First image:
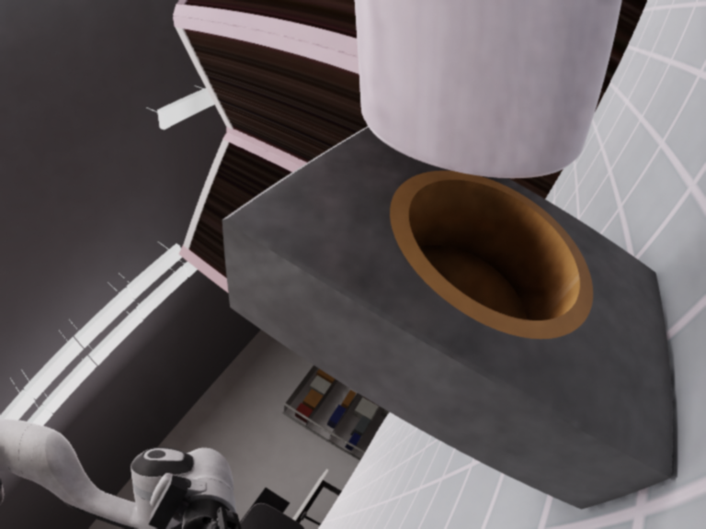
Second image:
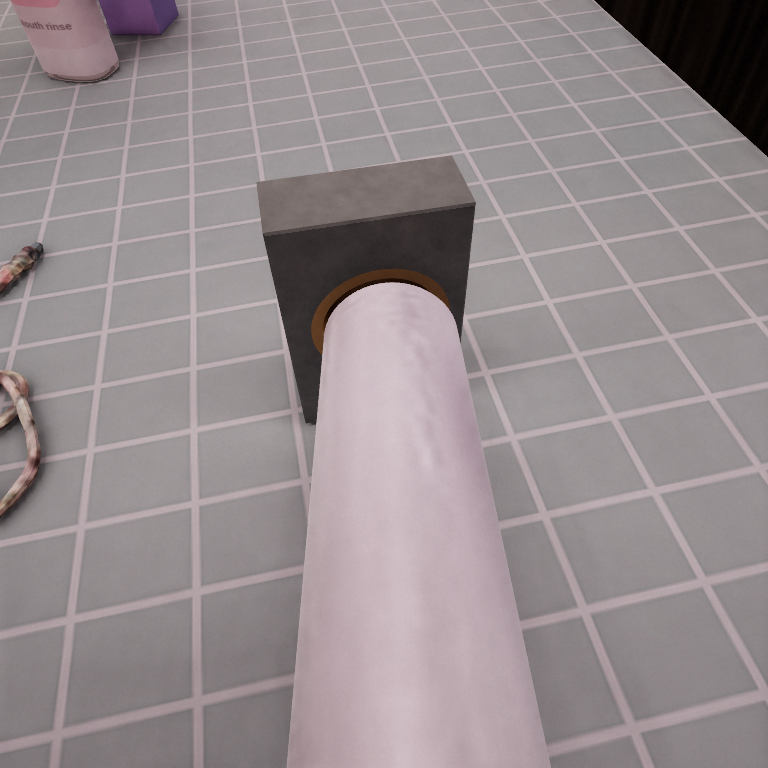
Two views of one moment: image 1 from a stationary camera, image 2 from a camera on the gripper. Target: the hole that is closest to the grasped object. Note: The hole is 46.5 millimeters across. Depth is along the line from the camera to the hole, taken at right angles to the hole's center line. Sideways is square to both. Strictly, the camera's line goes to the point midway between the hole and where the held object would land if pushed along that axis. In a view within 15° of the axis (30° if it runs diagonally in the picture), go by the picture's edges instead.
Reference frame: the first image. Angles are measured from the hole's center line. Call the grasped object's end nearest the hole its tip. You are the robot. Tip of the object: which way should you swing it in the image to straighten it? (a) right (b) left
b
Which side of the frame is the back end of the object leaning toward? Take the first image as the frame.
Left
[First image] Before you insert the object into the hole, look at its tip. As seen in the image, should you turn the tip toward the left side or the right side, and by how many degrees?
The left side, 12 degrees
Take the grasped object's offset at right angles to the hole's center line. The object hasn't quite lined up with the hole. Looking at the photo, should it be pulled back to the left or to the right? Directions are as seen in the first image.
It should be pulled back to the right.
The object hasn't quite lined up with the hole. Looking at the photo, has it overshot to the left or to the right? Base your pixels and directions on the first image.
It has overshot to the left.
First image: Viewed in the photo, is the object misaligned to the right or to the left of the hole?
Left
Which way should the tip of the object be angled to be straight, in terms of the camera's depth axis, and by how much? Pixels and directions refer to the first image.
Toward the camera, 10°
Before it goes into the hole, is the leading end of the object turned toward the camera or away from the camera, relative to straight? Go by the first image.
away
